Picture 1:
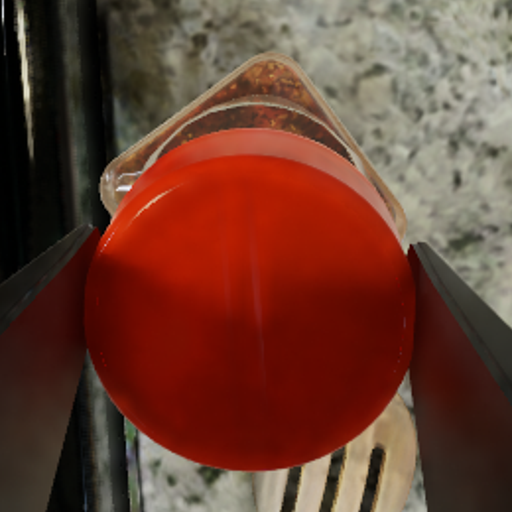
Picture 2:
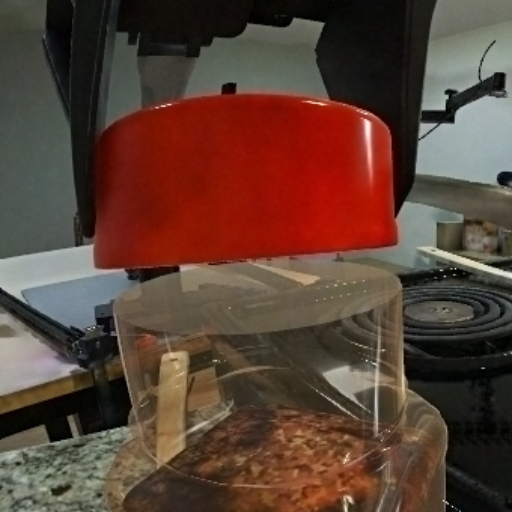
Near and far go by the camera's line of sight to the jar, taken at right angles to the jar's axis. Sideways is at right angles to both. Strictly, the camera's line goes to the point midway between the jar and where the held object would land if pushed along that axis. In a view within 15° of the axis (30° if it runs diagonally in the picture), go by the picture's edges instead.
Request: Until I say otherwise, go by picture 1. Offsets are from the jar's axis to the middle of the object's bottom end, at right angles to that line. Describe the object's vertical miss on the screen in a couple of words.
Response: Too far down
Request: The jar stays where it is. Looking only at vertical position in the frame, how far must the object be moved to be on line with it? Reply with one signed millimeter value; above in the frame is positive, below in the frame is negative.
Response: +7 mm
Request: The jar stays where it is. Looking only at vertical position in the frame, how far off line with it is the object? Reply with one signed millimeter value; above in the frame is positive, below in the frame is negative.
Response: -7 mm
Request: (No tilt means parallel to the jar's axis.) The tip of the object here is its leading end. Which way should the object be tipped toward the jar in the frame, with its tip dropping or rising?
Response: dropping
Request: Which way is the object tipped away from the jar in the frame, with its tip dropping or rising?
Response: rising
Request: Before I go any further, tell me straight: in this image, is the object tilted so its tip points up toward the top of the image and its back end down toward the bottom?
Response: Yes
